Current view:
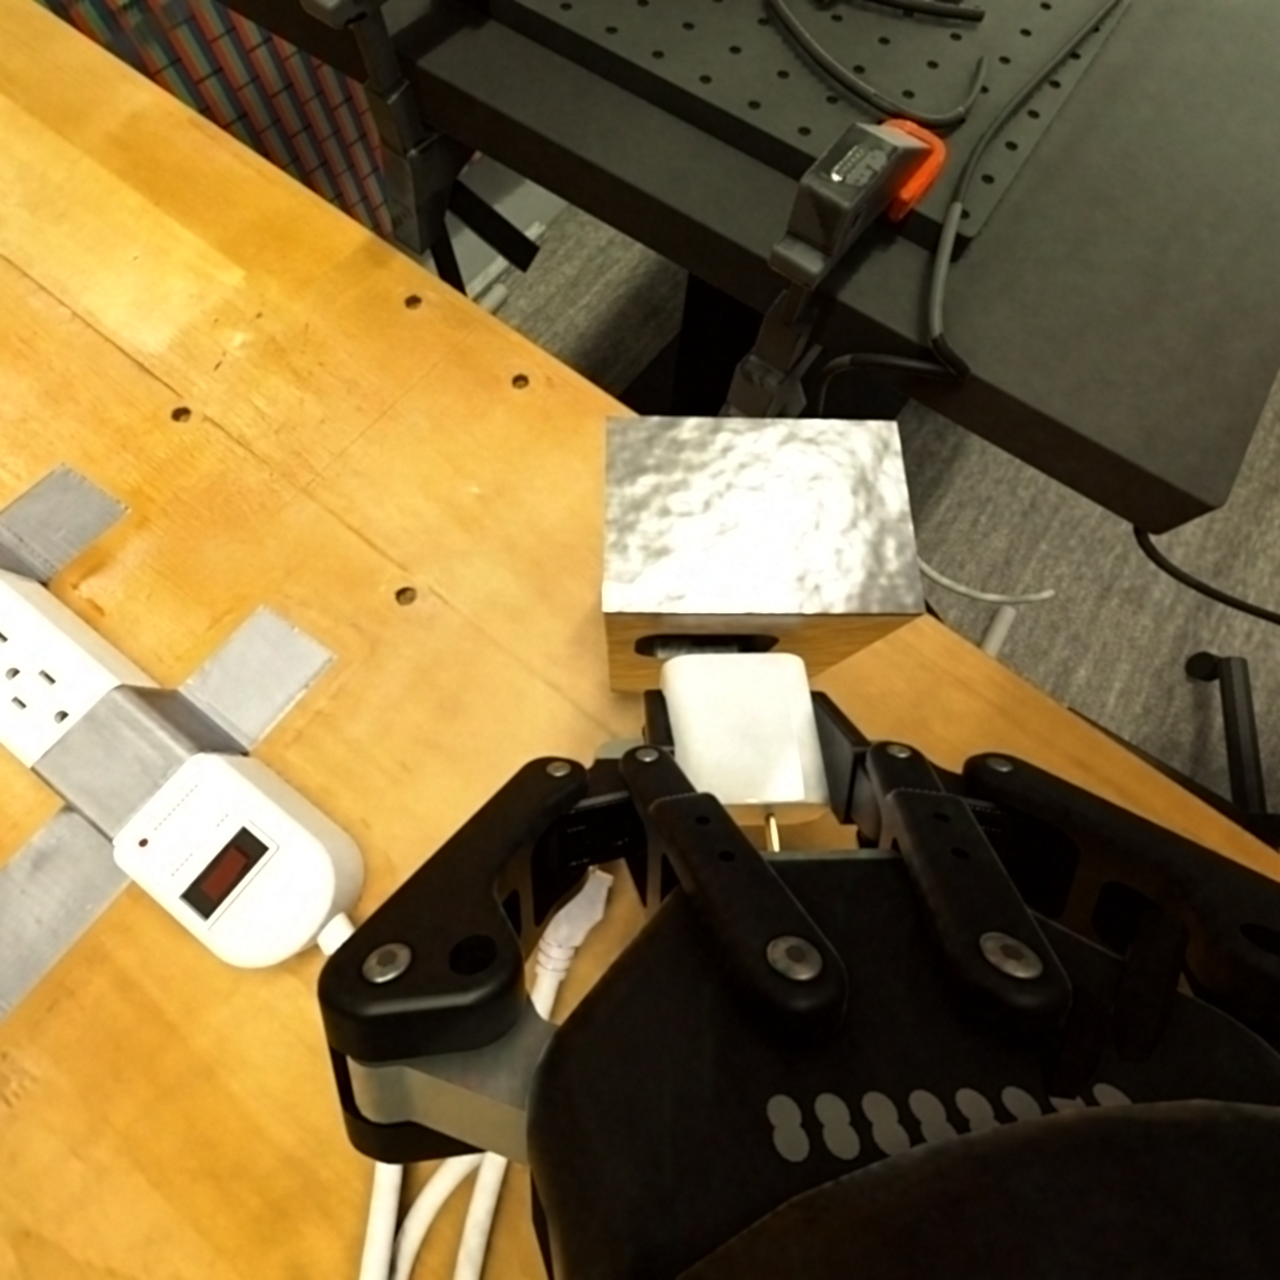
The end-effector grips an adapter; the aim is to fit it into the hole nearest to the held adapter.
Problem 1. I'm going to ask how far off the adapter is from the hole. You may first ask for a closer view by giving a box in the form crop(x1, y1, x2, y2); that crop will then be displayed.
crop(590, 580, 950, 940)
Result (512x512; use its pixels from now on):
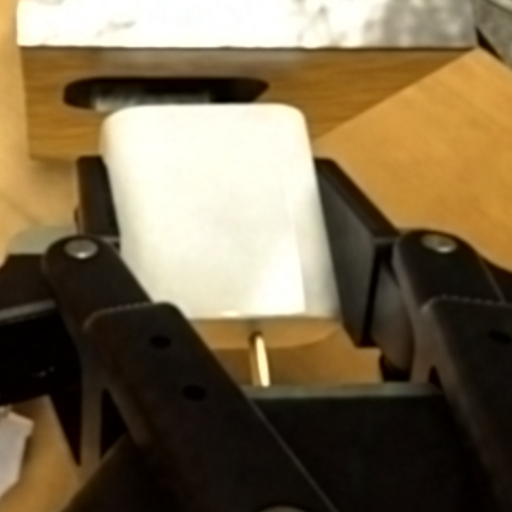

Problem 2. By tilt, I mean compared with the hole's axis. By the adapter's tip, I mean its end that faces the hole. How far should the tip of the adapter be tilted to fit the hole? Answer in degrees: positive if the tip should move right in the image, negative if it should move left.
+3°

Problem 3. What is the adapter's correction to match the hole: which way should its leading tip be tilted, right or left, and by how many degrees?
Right, 3 degrees

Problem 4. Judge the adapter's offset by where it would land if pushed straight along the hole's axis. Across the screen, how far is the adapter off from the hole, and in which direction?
7.3 mm to the right

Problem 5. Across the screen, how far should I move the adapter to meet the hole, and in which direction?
7.3 mm to the left

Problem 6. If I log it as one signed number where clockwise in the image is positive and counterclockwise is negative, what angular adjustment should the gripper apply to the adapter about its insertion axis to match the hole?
2°

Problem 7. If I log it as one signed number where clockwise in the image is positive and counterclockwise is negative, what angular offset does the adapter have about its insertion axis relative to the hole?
-2°

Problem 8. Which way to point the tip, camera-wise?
Toward the camera.

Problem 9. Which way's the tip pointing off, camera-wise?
Away from the camera.

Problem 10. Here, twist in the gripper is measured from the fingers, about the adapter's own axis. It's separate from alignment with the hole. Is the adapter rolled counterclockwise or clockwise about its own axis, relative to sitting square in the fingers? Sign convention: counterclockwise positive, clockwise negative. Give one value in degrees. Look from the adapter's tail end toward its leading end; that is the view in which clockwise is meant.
1
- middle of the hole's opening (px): [162, 94]
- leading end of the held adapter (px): [198, 134]
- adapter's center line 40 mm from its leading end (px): [219, 325]
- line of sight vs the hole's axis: 75°
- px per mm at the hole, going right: 4.6
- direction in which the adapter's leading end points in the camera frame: [-0.02, -0.87, 0.49]
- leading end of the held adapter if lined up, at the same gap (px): [164, 135]
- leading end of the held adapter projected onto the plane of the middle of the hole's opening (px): [196, 93]
